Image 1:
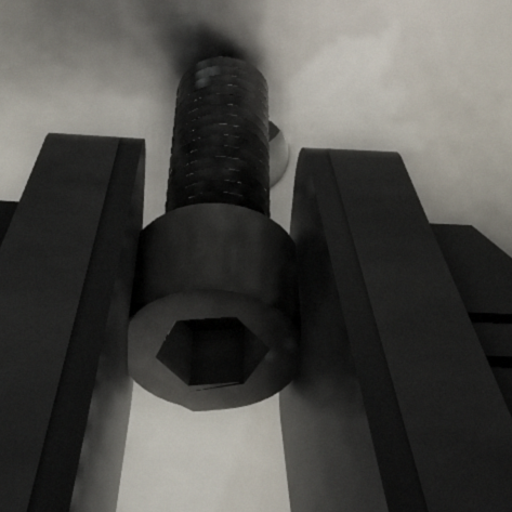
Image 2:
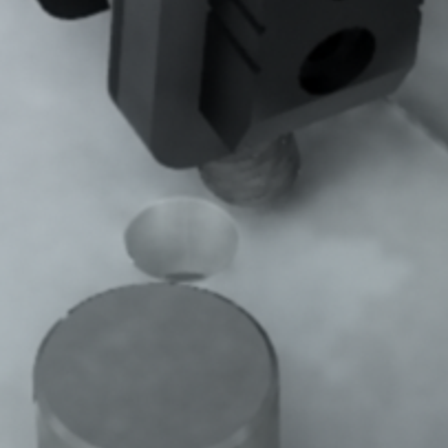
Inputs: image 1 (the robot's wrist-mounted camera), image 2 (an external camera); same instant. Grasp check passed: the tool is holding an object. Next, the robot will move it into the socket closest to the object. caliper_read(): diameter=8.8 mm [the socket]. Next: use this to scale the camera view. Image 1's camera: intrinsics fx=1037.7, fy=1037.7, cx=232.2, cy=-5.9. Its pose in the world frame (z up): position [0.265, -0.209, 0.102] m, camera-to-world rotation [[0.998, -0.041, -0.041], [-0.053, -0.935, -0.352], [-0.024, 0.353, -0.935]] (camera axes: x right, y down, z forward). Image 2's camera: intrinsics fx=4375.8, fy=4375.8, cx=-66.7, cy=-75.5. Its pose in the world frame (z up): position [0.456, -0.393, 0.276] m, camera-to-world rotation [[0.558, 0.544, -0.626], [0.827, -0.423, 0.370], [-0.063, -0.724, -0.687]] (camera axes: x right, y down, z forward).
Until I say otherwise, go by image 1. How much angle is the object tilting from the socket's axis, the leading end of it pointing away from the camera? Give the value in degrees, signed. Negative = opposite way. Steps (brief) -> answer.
Leading end at [222, 91]
20 mm back along its center line: [215, 260]
If it were straight, that would be at [213, 213]
The difference has a component of 50.0 px farther from the camera
At about 11.67 px/mm, that's 50.0 / 11.67 = 4.3 mm
Its rear end leans asin(4.3 / 20) = 12° that way, so its leading end points closer to the camera
=> -12
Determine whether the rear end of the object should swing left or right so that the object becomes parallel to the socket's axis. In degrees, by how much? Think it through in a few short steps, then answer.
Leading end at [222, 91]
20 mm back along its center line: [215, 260]
If it were straight, that would be at [213, 213]
The difference has a component of 4.0 px right
At about 13.69 px/mm, that's 4.0 / 13.69 = 0.3 mm
Its rear end leans asin(0.3 / 20) = 1° that way, so its leading end points left
=> left, 1°
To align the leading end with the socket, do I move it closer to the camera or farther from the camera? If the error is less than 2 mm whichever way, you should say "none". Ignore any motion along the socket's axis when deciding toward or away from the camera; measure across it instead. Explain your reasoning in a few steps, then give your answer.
Image 1: leading end at [222, 91], socket at [241, 155]
Image 2: leading end at [250, 166], socket at [181, 238]
Let g be the gap along the axis, d the offset away from image 1's camera, and s the offset to the right in image 1
s ≈ -2.0 mm
In image 1 it looks -5.7 mm out along the axis: 0.49 g + 0.87 d + 0.02 s = -5.7
In image 2 it looks 5.6 mm out along the axis: 0.67 g - 0.36 d - 0.65 s = 5.6
Solving: g = 2.2 mm, d = -7.8 mm
=> farther
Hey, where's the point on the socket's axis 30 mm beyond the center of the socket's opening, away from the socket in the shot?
[233, 376]
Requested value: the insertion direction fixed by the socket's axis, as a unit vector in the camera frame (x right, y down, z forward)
[0.02, -0.35, 0.94]
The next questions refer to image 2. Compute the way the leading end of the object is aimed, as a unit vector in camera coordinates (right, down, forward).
[0.24, 0.62, 0.75]
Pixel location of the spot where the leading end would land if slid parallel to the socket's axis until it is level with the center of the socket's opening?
[251, 185]
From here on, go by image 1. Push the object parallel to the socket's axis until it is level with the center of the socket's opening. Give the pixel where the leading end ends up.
[223, 80]
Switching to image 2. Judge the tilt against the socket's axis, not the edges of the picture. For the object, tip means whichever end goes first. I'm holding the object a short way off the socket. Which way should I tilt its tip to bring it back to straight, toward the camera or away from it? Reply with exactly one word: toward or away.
toward
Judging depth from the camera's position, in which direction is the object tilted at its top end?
Toward the camera's position
